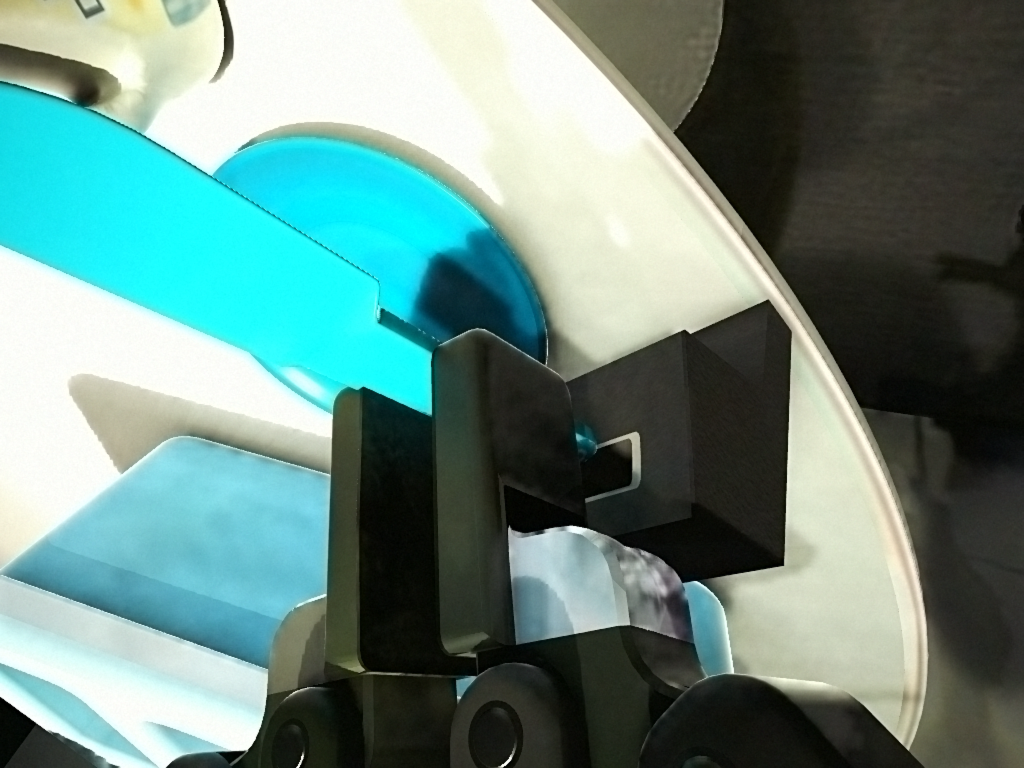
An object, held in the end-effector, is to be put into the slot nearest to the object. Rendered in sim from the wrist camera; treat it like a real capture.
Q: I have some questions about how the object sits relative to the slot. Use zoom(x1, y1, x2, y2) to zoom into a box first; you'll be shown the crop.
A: zoom(330, 240, 690, 600)
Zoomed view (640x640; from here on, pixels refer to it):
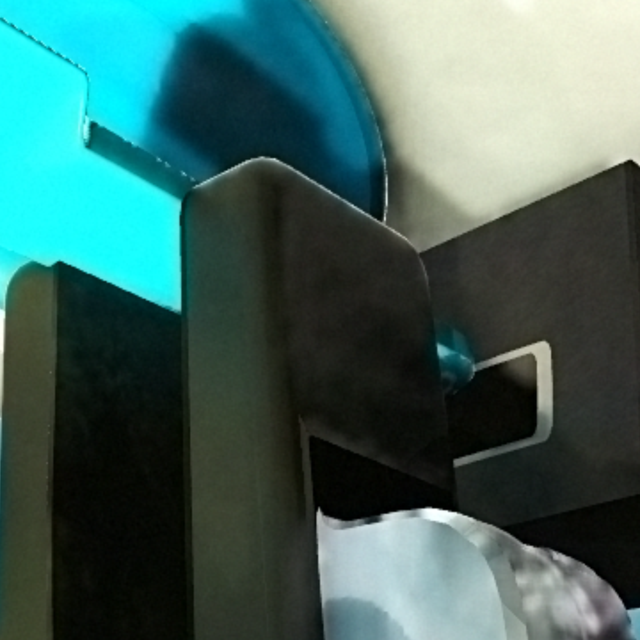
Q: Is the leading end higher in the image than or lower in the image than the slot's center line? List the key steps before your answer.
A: Leading end at (441, 386), slot at (462, 415)
Gap along the axis ≈ 4.5 mm
Pushed straight in, it lands at (471, 402)
Its miss has a component of 16.1 px toward the top of the picture
Scale that way ≈ 9.98 px/mm
Offset = 16.1 / 9.98 = 1.6 mm
=> higher
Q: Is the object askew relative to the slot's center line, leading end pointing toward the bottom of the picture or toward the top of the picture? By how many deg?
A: up, 1°
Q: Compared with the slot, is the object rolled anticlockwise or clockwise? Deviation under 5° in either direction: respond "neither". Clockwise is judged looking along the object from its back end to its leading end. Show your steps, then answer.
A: Across its leading end, its midline runs from (438, 371) to (443, 401)
Matched to the slot, that would run from (440, 370) to (441, 401)
So it's rolled about 7° anticlockwise
=> anticlockwise
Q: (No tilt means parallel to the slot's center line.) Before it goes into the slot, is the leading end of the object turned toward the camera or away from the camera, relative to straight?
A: away
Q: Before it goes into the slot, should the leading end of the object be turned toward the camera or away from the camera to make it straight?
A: toward
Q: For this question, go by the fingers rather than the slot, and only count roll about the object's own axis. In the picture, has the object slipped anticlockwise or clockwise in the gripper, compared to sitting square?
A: anticlockwise
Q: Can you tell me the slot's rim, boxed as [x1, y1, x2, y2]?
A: [392, 349, 538, 477]
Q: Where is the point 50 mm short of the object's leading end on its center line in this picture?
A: (60, 194)
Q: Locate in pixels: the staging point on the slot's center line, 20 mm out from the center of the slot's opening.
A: (318, 341)
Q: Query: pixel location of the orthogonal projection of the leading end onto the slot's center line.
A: (432, 400)
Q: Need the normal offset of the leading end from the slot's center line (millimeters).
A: 1.6 mm
